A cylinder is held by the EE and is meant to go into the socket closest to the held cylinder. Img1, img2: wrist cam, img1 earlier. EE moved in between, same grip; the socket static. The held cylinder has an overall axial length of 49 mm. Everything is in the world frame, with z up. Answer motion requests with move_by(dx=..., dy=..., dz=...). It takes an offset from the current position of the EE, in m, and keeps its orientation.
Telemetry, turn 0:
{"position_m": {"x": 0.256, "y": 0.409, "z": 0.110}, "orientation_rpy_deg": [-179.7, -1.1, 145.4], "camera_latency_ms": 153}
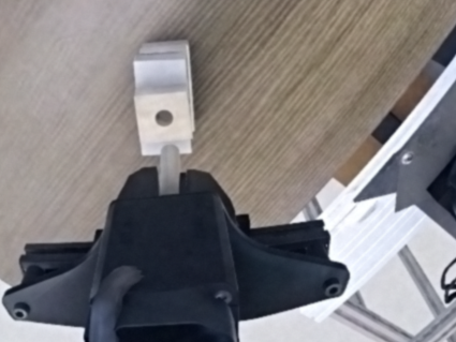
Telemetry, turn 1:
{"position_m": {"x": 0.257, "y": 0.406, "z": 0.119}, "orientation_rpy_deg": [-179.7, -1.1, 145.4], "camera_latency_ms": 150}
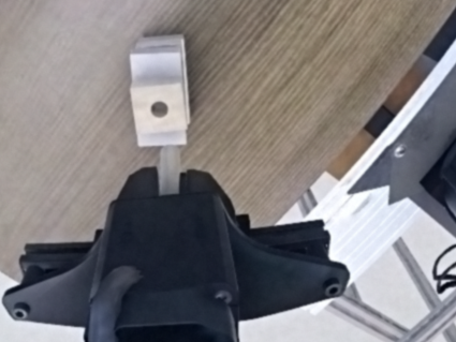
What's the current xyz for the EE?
{"x": 0.257, "y": 0.406, "z": 0.119}
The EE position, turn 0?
{"x": 0.256, "y": 0.409, "z": 0.110}
